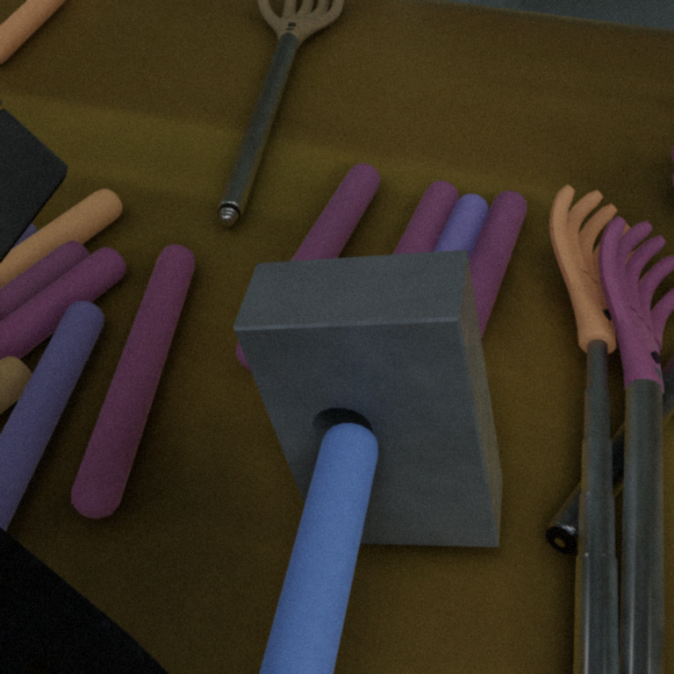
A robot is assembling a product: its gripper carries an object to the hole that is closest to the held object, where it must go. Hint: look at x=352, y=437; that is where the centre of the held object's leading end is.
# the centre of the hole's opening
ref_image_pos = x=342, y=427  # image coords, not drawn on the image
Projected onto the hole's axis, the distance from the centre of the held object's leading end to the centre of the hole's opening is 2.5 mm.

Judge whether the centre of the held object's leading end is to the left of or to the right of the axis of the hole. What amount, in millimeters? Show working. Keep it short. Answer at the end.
Leading end at x=352, y=437, hole at x=342, y=427
Gap along the axis ≈ 2.5 mm
Pushed straight in, it lands at x=354, y=429
Its miss has a component of 11.6 px to the right
Scale that way ≈ 4.45 px/mm
Offset = 11.6 / 4.45 = 2.6 mm
=> right, 2.6 mm
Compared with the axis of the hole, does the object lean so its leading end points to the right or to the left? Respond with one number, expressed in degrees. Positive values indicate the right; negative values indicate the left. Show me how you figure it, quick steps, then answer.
Leading end at x=352, y=437
50 mm back along its center line: x=302, y=645
If it were straight, that would be at x=307, y=647
The difference has a component of 5.0 px to the left
At about 5.47 px/mm, that's 5.0 / 5.47 = 0.9 mm
Its back end leans asin(0.9 / 50) = 1° that way, so its leading end points to the right
=> 1
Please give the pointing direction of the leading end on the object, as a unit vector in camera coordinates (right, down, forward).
[0.19, -0.68, 0.71]
